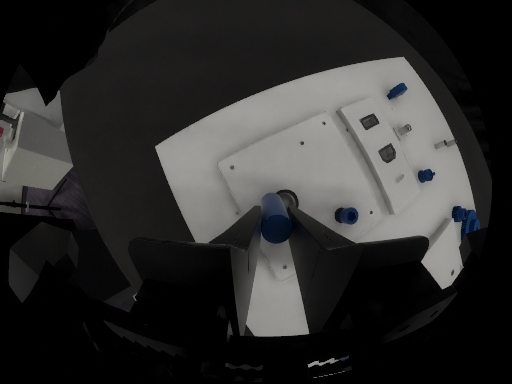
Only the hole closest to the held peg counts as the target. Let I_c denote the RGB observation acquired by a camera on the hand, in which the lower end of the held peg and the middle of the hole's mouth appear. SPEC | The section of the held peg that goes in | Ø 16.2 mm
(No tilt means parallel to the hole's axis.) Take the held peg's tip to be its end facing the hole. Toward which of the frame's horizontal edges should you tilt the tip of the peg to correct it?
Toward the bottom edge

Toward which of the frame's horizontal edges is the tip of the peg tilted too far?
Toward the top edge

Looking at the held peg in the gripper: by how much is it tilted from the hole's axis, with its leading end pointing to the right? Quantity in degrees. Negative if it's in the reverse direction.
1.5

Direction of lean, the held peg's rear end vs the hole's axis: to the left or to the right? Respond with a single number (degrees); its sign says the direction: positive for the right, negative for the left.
-1.5

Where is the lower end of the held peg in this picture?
(271, 202)

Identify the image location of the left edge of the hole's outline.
(274, 203)

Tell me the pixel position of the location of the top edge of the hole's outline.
(284, 192)

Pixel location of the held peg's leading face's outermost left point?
(260, 202)

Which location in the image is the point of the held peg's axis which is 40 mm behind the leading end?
(275, 222)

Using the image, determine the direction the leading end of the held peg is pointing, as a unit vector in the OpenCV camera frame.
[0.02, -0.21, 0.98]

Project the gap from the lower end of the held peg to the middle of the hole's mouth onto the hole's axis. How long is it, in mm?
Hard to tell from nearly end-on: about 0 to 10 mm. A side view would settle it.

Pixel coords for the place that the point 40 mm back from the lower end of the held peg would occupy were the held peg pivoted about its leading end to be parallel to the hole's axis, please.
(277, 199)

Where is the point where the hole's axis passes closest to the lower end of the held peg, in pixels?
(285, 203)

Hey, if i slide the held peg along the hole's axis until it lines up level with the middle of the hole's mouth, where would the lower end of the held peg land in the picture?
(271, 202)
